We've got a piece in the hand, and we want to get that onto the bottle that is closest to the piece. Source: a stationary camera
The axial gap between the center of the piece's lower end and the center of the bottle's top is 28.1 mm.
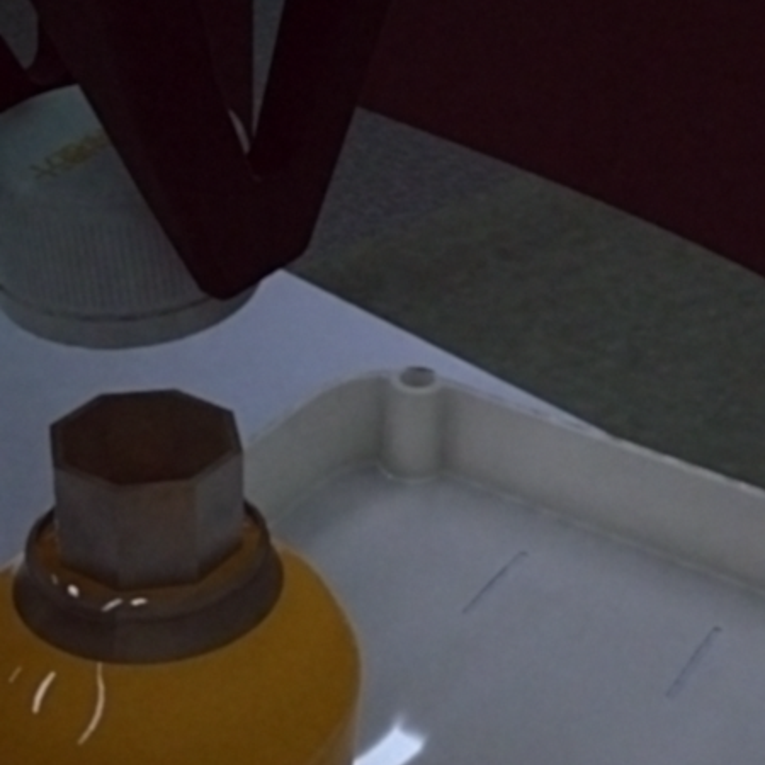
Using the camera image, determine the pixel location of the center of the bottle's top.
(146, 437)
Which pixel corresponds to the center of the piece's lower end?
(132, 276)
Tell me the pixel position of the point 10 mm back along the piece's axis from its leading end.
(121, 205)
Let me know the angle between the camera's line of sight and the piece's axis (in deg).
58
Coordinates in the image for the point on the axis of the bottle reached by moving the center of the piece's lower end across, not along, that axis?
(139, 249)
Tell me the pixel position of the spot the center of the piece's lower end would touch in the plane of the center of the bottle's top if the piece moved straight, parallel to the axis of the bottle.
(140, 469)
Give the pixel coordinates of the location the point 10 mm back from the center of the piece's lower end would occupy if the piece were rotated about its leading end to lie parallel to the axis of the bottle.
(130, 201)
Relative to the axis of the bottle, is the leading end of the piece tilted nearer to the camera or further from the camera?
Further
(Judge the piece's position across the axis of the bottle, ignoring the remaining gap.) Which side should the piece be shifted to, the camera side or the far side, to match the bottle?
The far side, 7 mm.
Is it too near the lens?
Yes
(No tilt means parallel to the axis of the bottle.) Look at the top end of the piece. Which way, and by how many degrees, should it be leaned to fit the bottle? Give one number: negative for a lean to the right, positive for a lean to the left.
-5°
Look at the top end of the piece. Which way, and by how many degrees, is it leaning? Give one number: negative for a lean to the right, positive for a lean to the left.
+5°
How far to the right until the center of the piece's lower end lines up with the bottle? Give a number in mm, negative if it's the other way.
1
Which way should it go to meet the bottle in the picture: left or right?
Right
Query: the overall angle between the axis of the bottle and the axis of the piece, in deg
7
